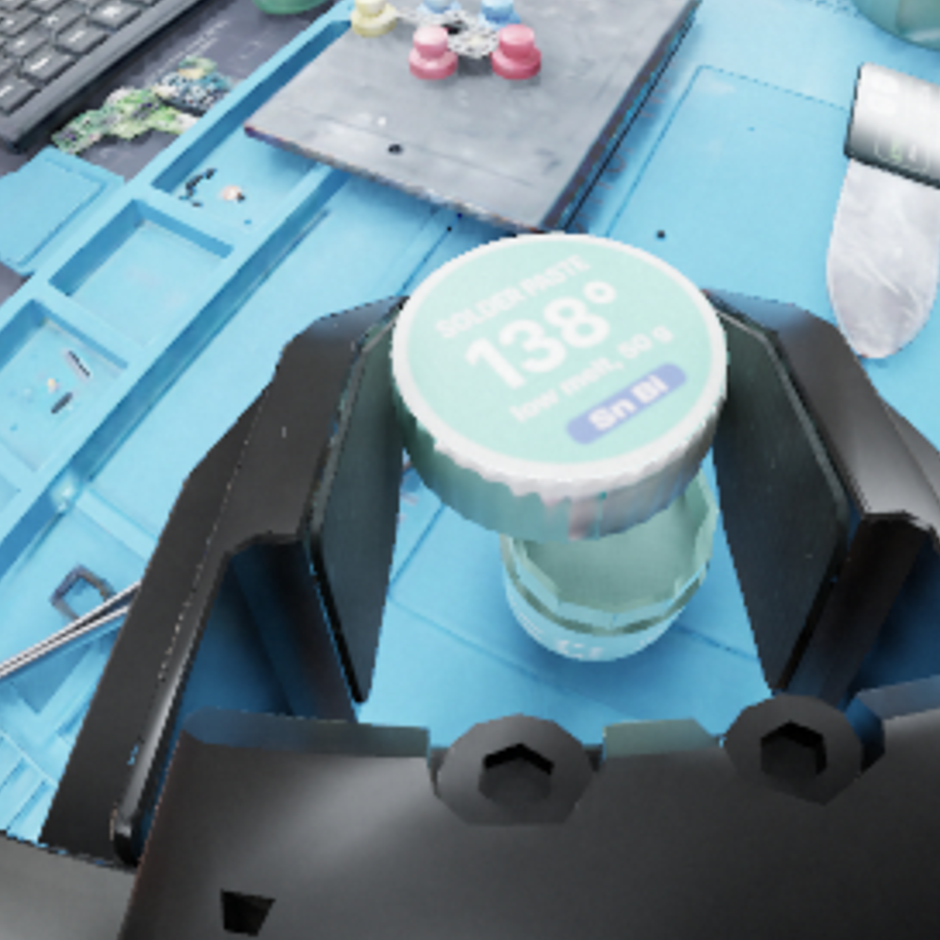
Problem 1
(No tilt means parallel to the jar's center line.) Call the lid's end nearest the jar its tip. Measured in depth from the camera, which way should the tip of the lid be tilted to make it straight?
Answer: Away from the camera
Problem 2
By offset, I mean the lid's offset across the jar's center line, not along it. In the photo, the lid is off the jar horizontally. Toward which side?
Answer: The left side
